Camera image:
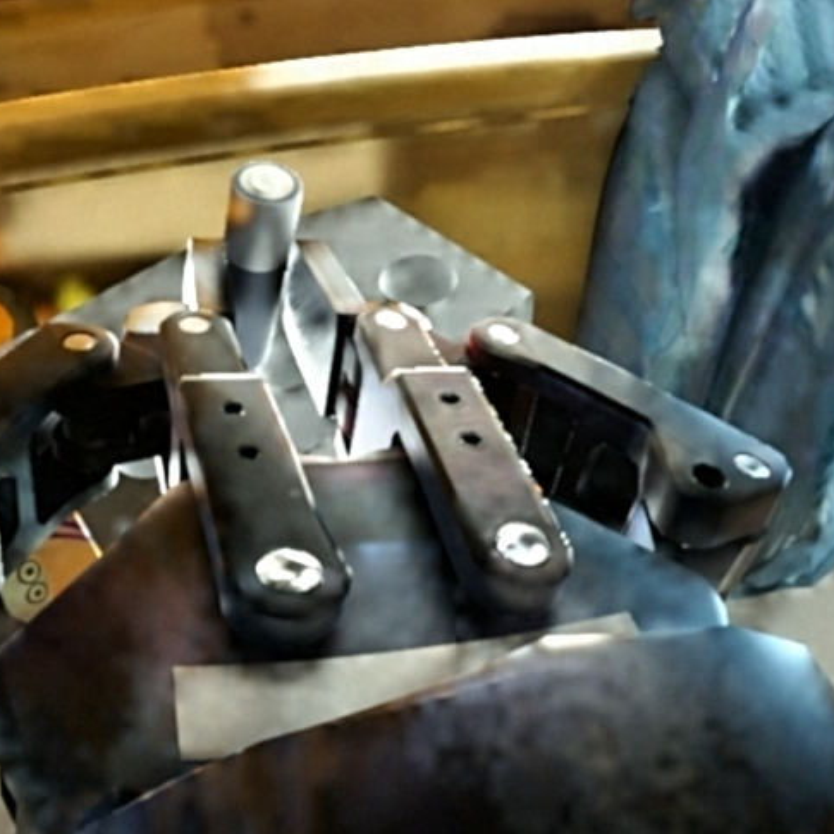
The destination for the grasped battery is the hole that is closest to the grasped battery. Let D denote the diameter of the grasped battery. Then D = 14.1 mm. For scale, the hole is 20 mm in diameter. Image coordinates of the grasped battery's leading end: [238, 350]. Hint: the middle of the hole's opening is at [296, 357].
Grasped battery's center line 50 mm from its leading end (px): [266, 179]
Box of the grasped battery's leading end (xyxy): [209, 327, 268, 373]
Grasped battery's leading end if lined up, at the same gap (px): [294, 345]
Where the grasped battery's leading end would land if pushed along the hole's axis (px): [241, 361]
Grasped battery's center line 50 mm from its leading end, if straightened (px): [194, 171]

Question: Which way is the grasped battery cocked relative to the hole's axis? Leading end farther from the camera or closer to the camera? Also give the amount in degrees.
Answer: Farther, 6°

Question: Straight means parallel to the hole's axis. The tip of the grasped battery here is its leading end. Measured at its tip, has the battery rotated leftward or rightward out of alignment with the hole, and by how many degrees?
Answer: Leftward, 16°

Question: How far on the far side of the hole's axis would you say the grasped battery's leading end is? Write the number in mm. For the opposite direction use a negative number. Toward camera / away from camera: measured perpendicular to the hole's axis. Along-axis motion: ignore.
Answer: 2.3
